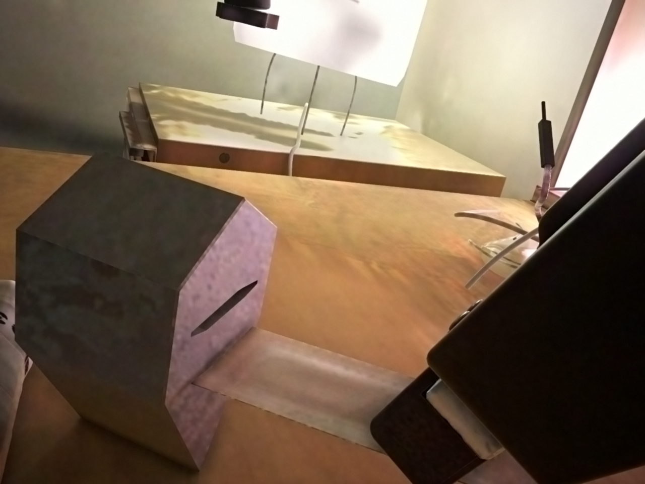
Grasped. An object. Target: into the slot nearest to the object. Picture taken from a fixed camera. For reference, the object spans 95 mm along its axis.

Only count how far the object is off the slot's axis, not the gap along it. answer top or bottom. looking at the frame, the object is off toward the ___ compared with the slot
bottom
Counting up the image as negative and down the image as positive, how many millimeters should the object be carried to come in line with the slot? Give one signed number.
-13 mm
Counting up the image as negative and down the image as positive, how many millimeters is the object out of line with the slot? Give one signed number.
+13 mm
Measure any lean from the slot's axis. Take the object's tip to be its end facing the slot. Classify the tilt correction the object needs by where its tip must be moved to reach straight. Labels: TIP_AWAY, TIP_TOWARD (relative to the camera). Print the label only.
TIP_TOWARD
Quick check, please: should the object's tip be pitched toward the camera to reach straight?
Yes
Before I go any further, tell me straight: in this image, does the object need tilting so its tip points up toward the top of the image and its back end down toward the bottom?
Yes
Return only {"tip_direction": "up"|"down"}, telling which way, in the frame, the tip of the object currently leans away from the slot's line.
{"tip_direction": "down"}
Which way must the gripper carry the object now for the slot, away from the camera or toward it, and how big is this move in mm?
Toward the camera, 10 mm.
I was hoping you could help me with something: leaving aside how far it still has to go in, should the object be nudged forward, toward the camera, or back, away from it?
forward
